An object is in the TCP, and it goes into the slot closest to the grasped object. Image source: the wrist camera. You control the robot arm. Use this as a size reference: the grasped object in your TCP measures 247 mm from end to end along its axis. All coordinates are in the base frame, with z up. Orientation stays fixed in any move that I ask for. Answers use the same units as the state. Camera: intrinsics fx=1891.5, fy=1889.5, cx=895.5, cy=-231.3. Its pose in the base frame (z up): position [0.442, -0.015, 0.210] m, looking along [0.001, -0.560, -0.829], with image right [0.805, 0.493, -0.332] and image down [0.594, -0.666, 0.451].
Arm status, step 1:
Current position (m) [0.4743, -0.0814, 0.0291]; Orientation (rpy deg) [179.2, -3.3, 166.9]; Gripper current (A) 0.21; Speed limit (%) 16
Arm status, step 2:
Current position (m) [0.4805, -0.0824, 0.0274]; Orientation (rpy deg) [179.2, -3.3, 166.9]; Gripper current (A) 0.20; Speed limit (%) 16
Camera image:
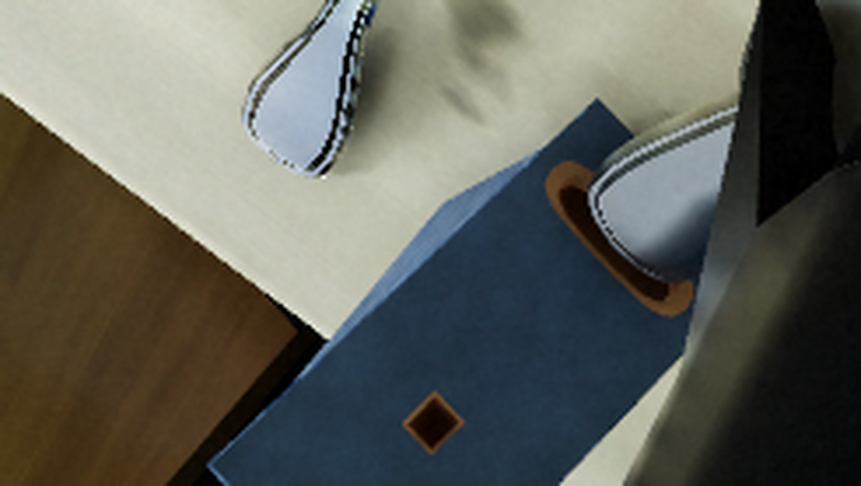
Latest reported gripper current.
0.20 A
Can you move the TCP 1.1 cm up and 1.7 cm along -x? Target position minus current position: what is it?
[-0.0170, 0.0000, 0.0110]
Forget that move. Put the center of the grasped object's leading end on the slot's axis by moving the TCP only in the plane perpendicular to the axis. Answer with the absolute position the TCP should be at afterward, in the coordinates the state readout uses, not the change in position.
[0.4801, -0.0821, 0.0269]
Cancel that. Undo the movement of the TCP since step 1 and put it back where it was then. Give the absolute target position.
[0.4743, -0.0814, 0.0291]
